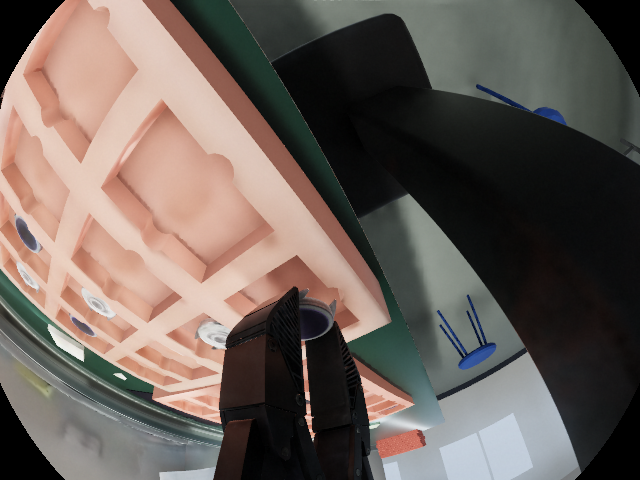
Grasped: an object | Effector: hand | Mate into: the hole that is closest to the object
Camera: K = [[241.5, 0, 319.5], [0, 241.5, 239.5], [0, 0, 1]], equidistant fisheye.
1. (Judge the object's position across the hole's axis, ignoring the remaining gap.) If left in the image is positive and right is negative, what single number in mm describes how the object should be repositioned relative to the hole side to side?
+3 mm

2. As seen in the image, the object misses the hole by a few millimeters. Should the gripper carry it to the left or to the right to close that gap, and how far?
To the left, 3 mm

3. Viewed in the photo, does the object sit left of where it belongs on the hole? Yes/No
No
